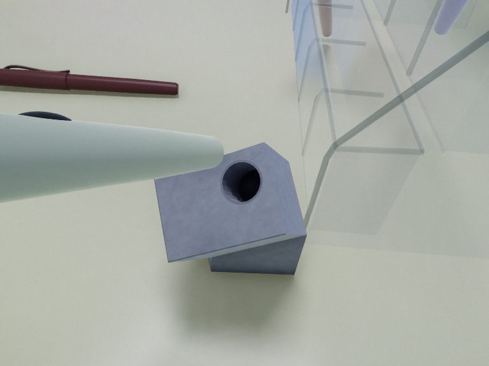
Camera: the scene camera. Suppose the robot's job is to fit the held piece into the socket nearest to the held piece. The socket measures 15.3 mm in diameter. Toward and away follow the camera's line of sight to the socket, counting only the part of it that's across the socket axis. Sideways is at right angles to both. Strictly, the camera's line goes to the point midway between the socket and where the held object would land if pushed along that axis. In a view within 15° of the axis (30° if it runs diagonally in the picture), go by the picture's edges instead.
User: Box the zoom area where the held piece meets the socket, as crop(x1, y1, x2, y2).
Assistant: crop(130, 80, 290, 240)
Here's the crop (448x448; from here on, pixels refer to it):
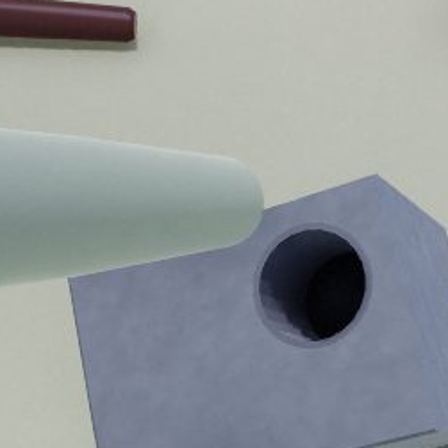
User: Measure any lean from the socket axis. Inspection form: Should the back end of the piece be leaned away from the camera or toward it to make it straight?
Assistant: The back end should be leaned 7° away from the camera.
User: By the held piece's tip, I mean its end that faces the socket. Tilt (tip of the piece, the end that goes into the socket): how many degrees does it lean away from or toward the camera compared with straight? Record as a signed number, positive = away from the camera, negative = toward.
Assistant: 7°
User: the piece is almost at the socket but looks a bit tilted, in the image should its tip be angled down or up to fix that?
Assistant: its tip should be angled down.
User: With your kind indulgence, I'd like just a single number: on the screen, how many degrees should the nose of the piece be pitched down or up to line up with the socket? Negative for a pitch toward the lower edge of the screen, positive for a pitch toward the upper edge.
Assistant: -11°
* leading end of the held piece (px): (228, 201)
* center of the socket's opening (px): (311, 285)
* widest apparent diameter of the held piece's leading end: 84 px
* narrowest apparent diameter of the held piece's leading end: 77 px
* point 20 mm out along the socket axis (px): (252, 262)
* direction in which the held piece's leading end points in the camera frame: [0.31, -0.09, 0.95]
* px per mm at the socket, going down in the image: 7.3
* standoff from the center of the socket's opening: 27.5 mm
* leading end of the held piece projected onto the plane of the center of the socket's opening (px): (313, 243)
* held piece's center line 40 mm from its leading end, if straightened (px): (10, 94)
